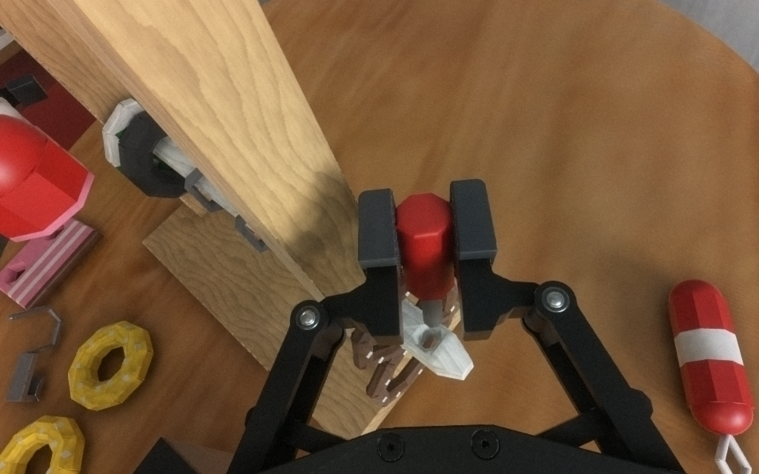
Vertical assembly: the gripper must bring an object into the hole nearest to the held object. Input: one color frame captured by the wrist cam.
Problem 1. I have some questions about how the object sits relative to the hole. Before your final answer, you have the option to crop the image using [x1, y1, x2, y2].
[390, 280, 490, 380]
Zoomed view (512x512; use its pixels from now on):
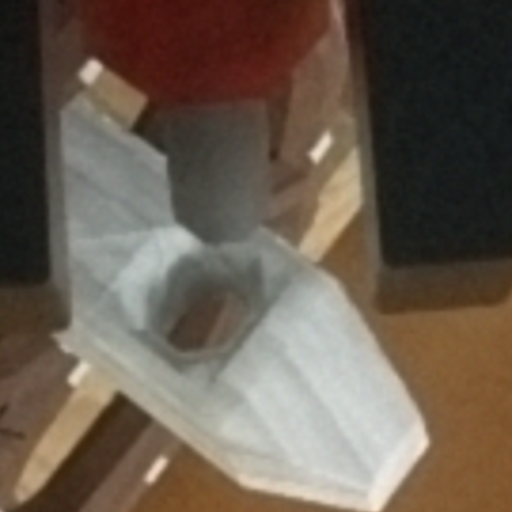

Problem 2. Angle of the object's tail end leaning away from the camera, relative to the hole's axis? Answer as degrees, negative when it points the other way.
3

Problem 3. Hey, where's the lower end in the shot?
(223, 226)

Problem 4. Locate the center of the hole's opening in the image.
(193, 292)

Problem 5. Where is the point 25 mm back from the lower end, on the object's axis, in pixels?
(204, 21)

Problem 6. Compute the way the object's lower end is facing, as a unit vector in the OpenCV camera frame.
[0.14, 0.60, 0.79]

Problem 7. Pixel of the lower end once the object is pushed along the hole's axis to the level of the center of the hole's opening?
(245, 282)
